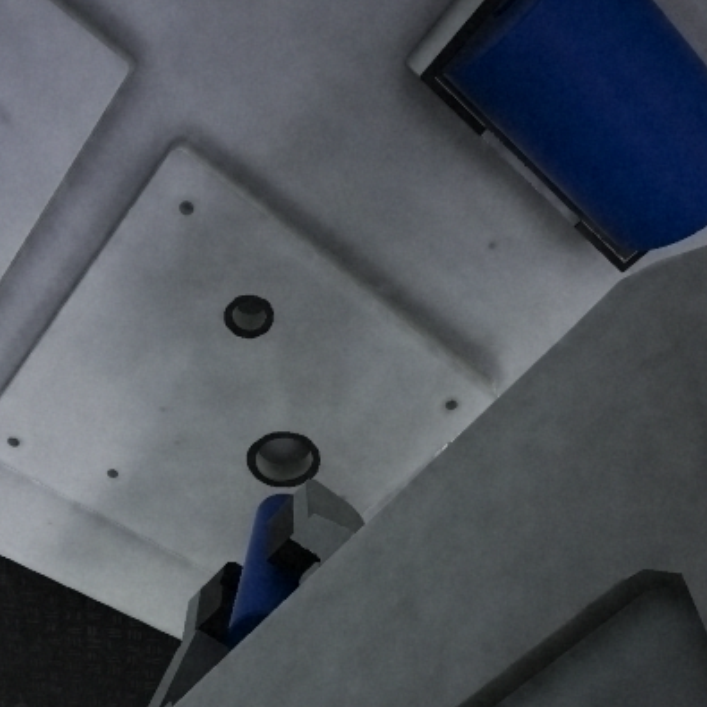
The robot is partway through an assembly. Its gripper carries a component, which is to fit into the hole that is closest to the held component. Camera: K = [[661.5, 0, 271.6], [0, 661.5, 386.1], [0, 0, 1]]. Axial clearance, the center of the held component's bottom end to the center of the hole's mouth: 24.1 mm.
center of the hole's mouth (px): (284, 460)
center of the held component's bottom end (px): (284, 519)
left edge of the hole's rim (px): (255, 460)
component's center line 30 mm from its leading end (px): (274, 587)
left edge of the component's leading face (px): (255, 517)
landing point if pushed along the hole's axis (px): (284, 460)
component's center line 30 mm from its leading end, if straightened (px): (285, 612)
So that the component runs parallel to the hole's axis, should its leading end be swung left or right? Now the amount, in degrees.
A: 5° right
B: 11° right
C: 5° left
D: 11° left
C
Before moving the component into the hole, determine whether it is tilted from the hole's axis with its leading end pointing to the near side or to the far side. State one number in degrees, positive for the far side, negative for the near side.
+15
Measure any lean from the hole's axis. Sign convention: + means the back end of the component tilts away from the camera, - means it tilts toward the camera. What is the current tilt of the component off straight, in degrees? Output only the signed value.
-15
